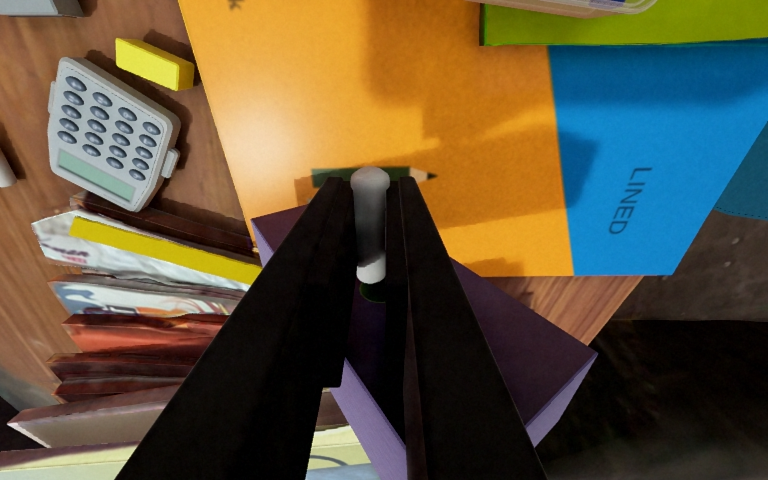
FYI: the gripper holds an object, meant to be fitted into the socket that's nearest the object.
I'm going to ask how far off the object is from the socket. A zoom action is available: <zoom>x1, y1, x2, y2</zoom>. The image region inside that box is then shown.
<zoom>270, 140, 460, 330</zoom>
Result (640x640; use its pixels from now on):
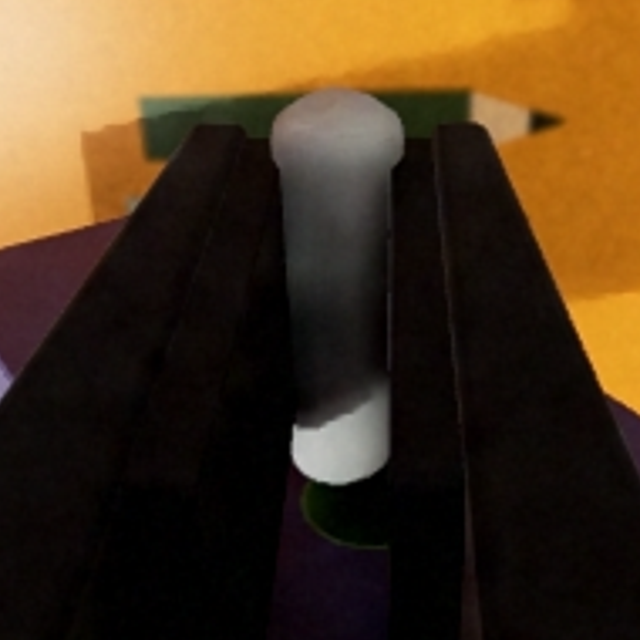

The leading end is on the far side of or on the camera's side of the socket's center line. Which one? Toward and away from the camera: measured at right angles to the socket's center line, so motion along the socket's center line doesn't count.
far side

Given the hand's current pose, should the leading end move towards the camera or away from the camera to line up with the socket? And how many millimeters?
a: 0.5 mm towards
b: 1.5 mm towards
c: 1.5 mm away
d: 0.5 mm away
b

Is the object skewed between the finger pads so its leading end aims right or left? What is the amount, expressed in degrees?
left, 1°

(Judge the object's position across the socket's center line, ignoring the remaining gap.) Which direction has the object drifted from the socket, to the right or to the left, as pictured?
It has drifted to the left.

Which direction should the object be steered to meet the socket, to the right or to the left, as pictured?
It should be steered to the right.

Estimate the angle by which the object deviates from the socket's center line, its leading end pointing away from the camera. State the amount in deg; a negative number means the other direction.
1

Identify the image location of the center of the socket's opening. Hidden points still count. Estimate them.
(372, 498)

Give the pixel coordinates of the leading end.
(340, 462)

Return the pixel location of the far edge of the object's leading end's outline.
(341, 432)

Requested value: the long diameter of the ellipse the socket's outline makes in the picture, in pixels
132 px

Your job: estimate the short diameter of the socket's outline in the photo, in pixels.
88 px

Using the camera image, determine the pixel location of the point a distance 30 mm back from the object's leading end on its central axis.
(338, 130)

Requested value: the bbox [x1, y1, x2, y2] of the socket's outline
[306, 457, 438, 545]

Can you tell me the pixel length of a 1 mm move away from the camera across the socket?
7.8

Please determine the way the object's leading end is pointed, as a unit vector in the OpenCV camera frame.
[-0.02, 0.84, 0.55]

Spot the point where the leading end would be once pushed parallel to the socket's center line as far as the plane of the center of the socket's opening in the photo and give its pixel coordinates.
(341, 487)
